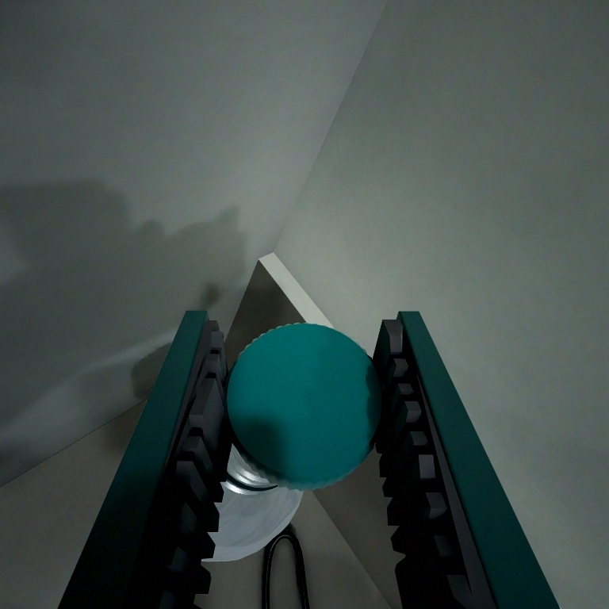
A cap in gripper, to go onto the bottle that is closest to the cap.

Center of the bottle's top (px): [271, 428]
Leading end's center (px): [303, 408]
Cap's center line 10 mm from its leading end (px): [304, 393]
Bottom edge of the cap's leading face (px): [303, 491]
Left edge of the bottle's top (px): [219, 424]
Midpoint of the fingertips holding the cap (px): [302, 353]
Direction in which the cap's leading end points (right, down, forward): [-0.02, 0.55, 0.84]
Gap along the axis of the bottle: 25.0 mm
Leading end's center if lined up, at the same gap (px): [301, 408]
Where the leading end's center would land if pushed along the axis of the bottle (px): [272, 428]
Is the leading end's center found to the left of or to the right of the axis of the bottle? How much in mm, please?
0.4 mm right
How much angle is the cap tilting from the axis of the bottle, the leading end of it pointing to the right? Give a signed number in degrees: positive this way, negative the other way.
19
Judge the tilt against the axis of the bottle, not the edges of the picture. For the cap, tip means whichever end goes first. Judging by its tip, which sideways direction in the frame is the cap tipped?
Right
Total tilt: 19°
